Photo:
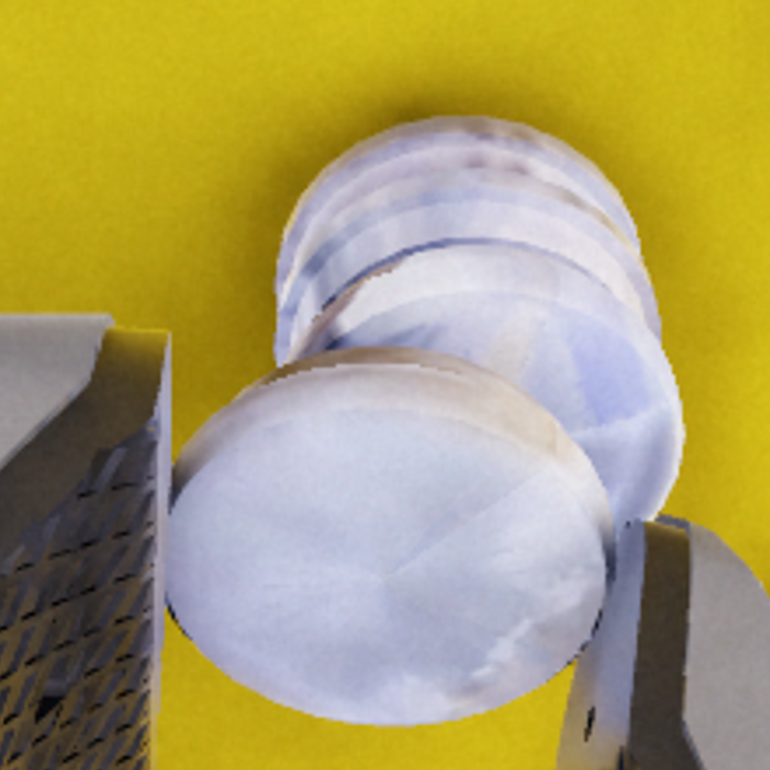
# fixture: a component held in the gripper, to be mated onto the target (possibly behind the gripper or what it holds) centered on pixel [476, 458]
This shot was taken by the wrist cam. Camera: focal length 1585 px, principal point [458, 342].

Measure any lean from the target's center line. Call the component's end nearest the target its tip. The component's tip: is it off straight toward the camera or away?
Toward, by 2.2°.
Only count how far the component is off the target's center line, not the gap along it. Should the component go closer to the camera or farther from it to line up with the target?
Farther
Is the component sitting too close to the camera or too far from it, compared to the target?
Too close
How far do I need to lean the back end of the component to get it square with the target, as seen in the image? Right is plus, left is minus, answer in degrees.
2.6°
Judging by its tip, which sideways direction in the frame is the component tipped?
Right
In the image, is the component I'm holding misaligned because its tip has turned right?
Yes
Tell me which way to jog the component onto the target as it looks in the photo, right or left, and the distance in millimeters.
Right, 5.2 millimeters
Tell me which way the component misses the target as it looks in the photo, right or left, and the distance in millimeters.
Left, 5.2 millimeters
